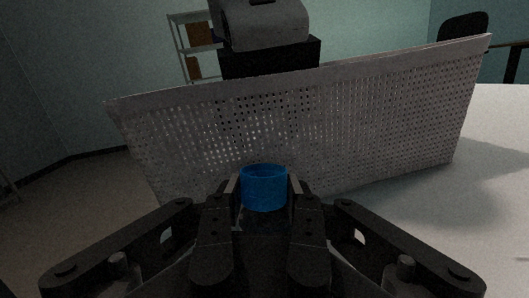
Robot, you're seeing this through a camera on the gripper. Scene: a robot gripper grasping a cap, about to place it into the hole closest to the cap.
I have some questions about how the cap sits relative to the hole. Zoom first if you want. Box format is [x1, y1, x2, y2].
[210, 150, 320, 260]
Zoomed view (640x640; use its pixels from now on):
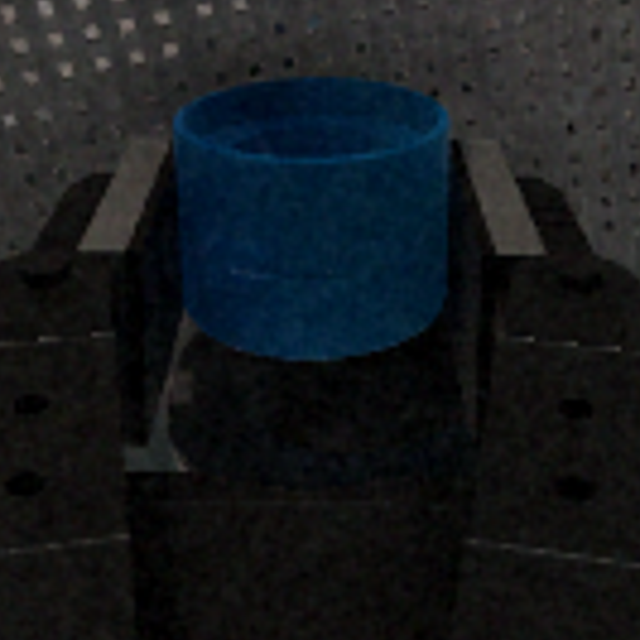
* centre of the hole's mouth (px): (373, 358)
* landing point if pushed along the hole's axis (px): (333, 385)
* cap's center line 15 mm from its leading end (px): (314, 187)

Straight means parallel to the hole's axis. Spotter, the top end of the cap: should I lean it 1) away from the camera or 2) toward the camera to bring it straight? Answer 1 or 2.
2

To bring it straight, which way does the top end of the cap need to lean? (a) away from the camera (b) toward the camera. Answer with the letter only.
b

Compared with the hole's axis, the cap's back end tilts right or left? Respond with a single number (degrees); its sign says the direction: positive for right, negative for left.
9.3

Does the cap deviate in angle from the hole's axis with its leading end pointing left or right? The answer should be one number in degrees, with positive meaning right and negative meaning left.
-9.3

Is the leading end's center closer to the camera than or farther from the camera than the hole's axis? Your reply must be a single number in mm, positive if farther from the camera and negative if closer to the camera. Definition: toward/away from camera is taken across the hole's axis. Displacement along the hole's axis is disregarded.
-3.6

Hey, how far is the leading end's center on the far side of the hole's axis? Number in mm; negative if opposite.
-3.6
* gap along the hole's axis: 13.3 mm
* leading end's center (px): (316, 300)
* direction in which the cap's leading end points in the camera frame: [0.02, 0.98, 0.20]
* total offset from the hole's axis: 6.9 mm
